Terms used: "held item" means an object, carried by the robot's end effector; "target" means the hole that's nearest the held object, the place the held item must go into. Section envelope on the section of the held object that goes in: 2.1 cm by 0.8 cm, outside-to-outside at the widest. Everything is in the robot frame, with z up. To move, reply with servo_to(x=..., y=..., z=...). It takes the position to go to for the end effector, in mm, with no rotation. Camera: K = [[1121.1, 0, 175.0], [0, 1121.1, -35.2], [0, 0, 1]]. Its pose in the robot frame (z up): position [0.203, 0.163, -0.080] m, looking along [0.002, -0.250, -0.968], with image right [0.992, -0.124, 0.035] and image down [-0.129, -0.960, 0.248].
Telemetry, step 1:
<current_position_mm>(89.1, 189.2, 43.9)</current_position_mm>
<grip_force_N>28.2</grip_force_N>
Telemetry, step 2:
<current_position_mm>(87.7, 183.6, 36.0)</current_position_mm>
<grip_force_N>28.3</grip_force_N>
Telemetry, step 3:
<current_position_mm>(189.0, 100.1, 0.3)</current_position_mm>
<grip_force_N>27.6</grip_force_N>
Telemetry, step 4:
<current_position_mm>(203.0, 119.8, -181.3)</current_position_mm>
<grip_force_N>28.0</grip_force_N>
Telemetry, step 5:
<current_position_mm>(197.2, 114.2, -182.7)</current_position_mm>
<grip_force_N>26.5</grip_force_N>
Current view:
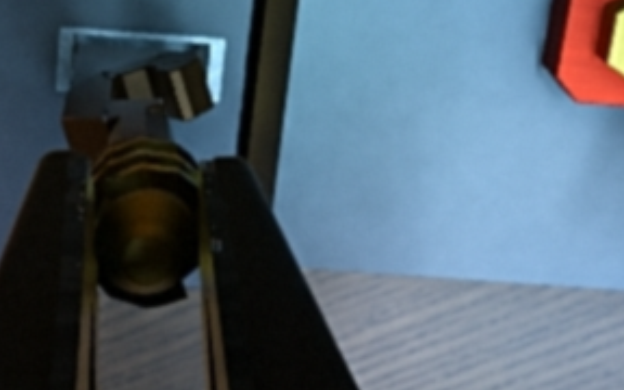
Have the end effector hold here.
servo_to(x=197.2, y=114.2, z=-182.7)
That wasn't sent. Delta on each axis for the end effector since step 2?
(109.5, -69.4, -218.7)
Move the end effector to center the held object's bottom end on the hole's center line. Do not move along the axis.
servo_to(x=197.7, y=117.1, z=-182.7)
